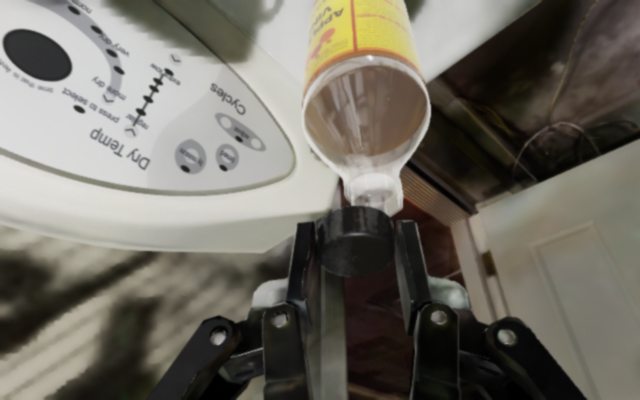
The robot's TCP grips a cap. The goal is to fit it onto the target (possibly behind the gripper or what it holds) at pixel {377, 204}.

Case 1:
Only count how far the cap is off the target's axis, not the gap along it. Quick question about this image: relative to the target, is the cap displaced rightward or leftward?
It's displaced leftward.
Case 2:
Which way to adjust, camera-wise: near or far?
Far.
